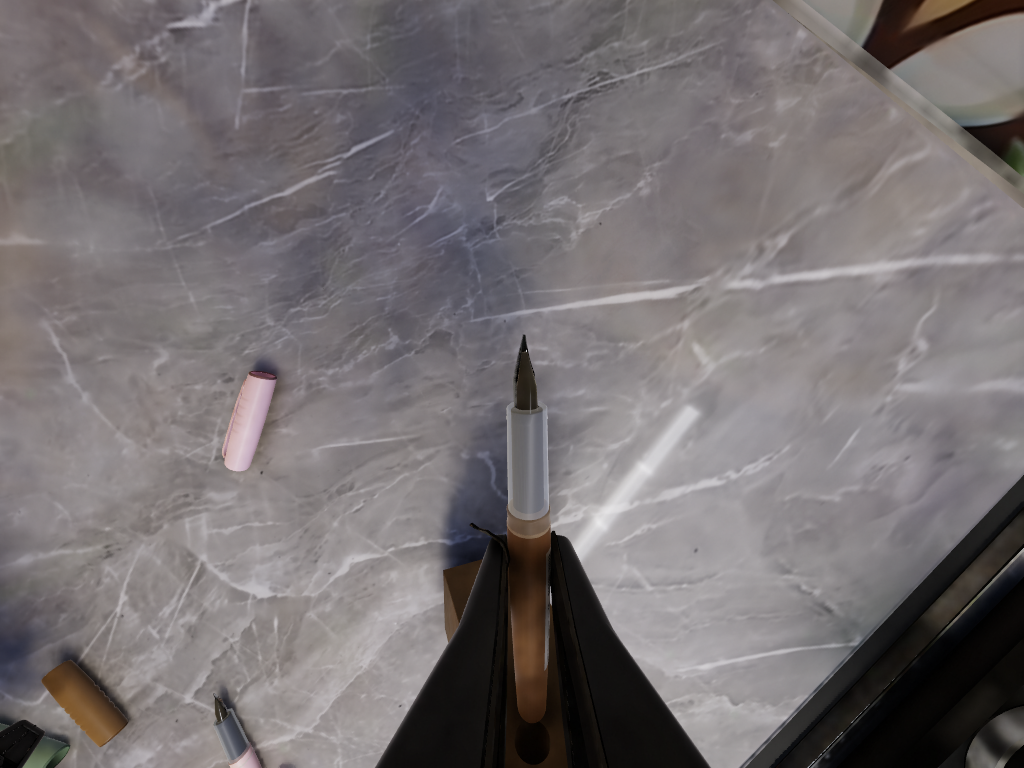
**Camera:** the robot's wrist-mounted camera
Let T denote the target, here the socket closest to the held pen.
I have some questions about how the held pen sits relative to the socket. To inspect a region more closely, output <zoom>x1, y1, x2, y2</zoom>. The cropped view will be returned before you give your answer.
<zoom>380, 488, 660, 768</zoom>
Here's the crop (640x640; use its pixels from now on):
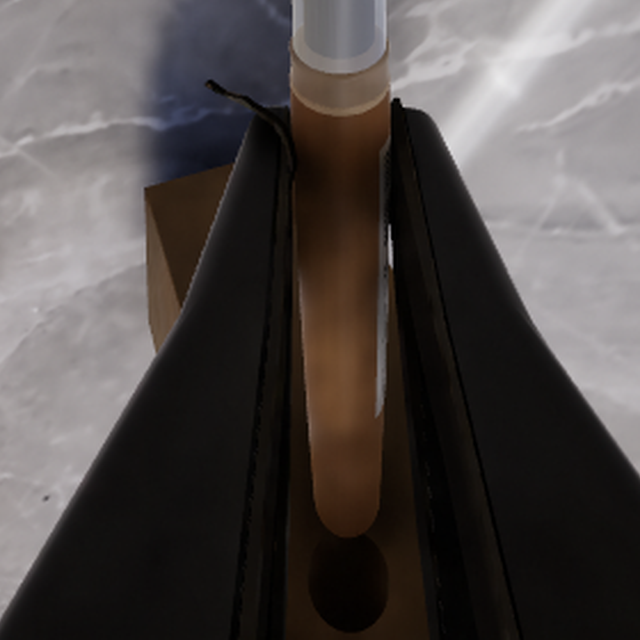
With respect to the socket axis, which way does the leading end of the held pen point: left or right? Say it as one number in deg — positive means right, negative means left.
0.6
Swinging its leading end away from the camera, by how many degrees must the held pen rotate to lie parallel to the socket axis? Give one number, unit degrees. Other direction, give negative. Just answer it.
-10.8
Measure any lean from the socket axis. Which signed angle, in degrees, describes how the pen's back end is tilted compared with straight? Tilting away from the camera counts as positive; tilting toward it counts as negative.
-10.8°
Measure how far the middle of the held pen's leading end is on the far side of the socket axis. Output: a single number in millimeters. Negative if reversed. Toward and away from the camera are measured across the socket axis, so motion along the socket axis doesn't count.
7
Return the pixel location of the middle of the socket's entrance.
(348, 577)
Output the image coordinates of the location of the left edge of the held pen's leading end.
(315, 499)
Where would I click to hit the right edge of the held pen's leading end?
(378, 504)
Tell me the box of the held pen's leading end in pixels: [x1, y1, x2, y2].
[315, 463, 378, 544]
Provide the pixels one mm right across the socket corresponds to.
7.2
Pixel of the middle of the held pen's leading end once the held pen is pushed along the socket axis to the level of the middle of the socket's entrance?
(346, 517)
